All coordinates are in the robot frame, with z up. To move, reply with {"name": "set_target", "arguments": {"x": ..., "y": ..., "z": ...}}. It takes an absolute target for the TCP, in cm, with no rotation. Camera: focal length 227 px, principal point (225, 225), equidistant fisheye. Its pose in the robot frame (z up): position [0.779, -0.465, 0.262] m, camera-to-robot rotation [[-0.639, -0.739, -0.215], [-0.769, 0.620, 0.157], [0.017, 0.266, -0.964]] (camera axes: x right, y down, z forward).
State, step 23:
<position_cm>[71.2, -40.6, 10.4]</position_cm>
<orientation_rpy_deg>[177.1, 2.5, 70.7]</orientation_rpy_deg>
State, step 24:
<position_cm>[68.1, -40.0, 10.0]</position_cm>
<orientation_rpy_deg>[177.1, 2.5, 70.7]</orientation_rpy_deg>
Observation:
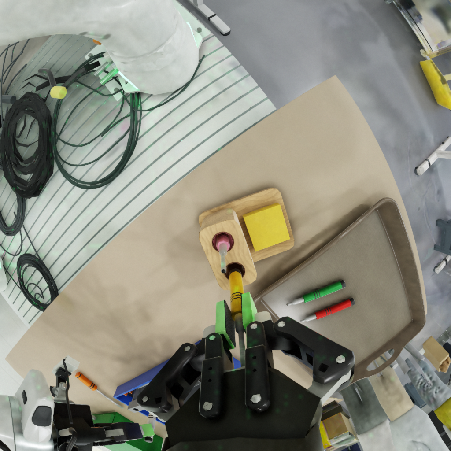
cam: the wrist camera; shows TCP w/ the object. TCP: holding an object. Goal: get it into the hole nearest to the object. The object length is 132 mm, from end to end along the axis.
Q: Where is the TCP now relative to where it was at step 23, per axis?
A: [-3.1, 0.6, -0.4]
